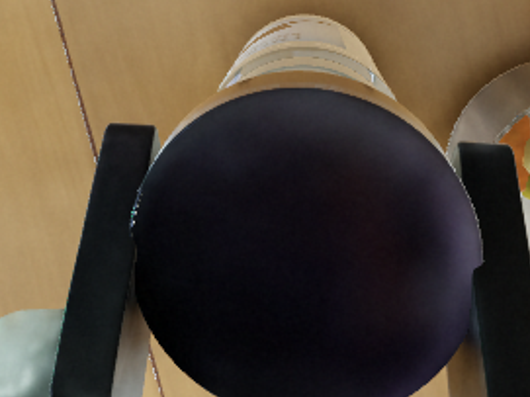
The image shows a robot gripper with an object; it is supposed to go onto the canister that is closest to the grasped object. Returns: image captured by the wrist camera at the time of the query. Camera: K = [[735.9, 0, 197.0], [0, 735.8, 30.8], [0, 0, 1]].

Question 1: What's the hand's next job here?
Shift the object 2 mm farther from the camera. Then push it straight on.
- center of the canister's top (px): (303, 167)
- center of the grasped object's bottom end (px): (300, 225)
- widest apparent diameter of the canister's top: 212 px
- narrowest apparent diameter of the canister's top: 198 px
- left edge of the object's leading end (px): (145, 216)
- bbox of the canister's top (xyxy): [202, 66, 409, 266]
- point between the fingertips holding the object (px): (301, 156)
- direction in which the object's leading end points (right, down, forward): [0.14, -0.13, 0.98]
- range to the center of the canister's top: 14.0 cm
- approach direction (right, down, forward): [0.14, -0.11, 0.98]
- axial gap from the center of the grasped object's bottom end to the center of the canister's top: 34 mm
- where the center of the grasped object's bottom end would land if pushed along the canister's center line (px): (301, 157)
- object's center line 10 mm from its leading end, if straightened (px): (299, 254)
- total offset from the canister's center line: 2 mm
